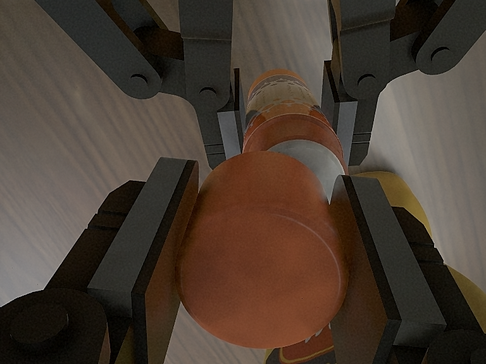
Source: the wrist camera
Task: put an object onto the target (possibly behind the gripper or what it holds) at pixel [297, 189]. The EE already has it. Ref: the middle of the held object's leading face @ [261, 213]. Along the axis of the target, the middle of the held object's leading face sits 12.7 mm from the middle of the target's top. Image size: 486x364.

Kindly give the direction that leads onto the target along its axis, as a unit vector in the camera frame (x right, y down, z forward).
[0.04, -0.39, 0.92]

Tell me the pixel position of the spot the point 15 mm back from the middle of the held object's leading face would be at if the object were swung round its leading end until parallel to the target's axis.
[261, 253]

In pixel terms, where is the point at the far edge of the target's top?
[300, 231]

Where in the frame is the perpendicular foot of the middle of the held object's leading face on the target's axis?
[302, 214]

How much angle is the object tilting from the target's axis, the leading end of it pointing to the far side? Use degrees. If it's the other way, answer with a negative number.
1

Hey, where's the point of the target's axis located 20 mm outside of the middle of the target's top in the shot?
[305, 232]

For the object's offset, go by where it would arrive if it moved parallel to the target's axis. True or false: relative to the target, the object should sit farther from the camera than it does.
True

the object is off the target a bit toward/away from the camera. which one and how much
toward, 1.1 mm

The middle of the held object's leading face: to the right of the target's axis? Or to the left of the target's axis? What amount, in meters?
left, 0.0083 m

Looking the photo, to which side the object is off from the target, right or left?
Left

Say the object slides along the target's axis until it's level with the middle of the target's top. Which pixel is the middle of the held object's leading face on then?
[261, 188]

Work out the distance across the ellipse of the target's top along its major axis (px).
97 px

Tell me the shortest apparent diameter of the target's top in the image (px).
87 px
